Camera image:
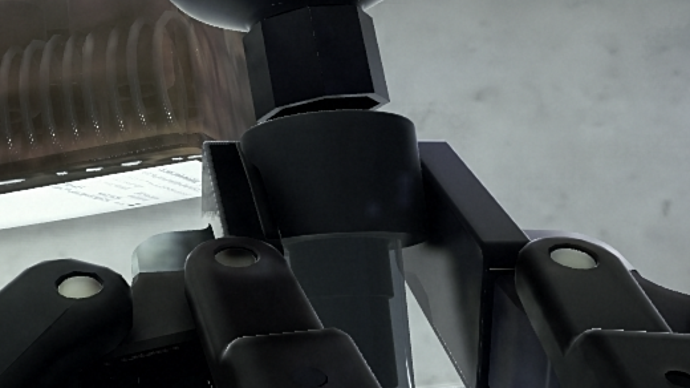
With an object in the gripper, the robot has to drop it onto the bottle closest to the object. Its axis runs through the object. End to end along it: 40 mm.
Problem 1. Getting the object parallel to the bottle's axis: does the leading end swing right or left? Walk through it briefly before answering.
Leading end at [325, 131]
20 mm back along its center line: [340, 264]
If it were straight, that would be at [351, 264]
The difference has a component of 11.2 px left
At about 7.01 px/mm, that's 11.2 / 7.01 = 1.6 mm
Its tail end leans asin(1.6 / 20) = 5° that way, so its leading end points right
=> Left
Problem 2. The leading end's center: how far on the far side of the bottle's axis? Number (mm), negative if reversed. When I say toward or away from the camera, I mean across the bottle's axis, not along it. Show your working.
Leading end at [325, 131], bottle at [321, 111]
Gap along the axis ≈ 4.1 mm
Pushed straight on, it lands at [320, 105]
Its miss has a component of 6.5 px to the near side
Scale that way ≈ 1.41 px/mm
Offset = 6.5 / 1.41 = 4.6 mm
=> -4.6
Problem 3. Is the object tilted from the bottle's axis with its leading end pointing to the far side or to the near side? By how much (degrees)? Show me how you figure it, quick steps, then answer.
If it were straight, the object would be seen about 79° from end-on
It's seen about 76° from end-on
Its tail end leans 79 - 76 = 3° to the near side, so its leading end points to the far side
=> Far side, 3°
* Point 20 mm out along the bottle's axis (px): [346, 239]
